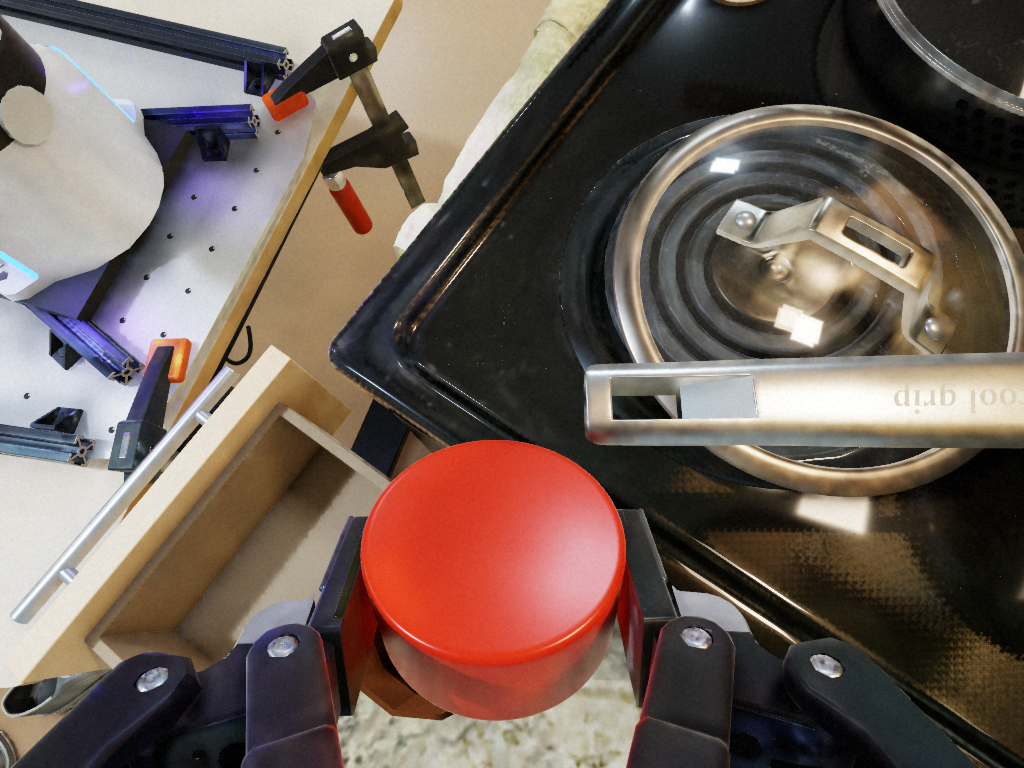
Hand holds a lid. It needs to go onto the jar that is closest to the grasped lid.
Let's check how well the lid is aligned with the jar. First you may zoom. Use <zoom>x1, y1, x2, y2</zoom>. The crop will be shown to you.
<zoom>170, 198, 740, 768</zoom>
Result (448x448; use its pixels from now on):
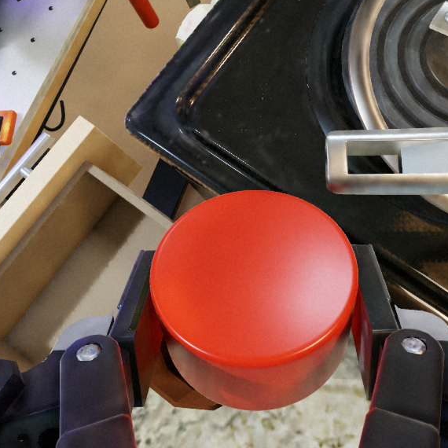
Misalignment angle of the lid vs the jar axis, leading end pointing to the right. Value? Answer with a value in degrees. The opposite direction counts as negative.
-3
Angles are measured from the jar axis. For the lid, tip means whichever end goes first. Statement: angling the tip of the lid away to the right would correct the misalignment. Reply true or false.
true
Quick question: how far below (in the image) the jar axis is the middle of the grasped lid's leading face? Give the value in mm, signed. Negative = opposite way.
-3.9
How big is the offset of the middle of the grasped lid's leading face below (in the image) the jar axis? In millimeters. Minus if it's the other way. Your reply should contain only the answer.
-3.9
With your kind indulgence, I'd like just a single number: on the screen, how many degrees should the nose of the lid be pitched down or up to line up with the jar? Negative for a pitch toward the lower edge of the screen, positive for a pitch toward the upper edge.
+28°
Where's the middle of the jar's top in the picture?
(202,328)
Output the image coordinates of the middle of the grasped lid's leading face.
(257,317)
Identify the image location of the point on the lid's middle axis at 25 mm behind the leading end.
(254,271)
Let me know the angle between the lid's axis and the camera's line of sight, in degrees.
28 degrees
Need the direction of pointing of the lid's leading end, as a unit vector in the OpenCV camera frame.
[0.01, 0.73, 0.68]
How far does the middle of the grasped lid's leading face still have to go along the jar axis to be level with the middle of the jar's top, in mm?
Can't tell exactly when looking along the axis: about 8 to 26 mm. A look from the side would help.
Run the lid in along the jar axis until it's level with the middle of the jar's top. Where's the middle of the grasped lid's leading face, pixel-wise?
(261,316)
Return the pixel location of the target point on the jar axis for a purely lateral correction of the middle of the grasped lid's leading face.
(192,330)
